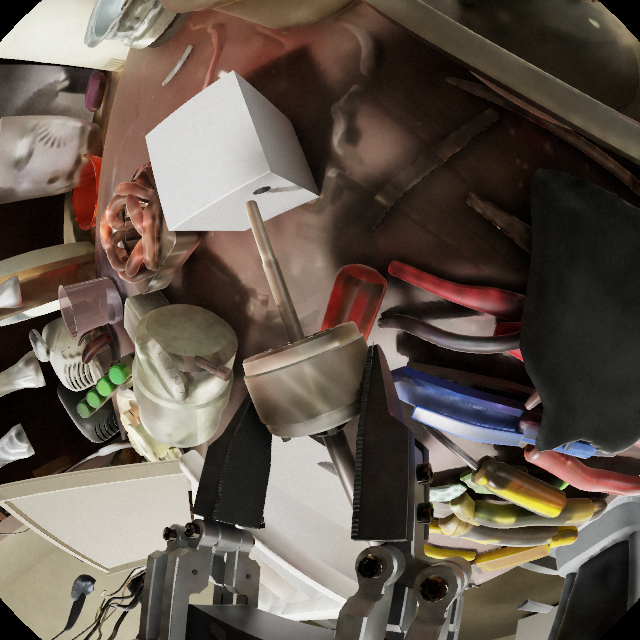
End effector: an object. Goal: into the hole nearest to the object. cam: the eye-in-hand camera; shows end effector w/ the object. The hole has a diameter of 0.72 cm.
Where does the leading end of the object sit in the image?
(250, 202)
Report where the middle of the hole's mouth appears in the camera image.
(261, 190)
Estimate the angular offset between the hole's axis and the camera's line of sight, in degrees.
71
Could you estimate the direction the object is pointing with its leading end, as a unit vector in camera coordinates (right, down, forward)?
[-0.34, -0.94, 0.02]
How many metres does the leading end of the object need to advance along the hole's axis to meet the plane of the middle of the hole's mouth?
0.0043 m
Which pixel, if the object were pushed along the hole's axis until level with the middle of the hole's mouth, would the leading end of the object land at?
(246, 192)
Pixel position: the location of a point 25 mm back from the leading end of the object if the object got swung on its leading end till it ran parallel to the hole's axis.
(271, 264)
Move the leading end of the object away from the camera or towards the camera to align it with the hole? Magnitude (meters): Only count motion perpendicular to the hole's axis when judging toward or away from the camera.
0.0036 m away
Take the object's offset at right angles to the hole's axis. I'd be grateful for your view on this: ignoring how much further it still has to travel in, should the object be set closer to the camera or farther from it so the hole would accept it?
farther
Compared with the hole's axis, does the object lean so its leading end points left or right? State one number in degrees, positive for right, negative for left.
1
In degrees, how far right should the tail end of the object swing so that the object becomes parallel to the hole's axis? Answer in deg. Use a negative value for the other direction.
1
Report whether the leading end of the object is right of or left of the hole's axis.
left
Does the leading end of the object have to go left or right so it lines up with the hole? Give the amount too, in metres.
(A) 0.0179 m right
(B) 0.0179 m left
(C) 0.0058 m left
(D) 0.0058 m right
D
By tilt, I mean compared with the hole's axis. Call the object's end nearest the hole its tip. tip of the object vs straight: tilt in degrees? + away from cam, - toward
+10°
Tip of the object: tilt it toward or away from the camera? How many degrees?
Toward, 10°
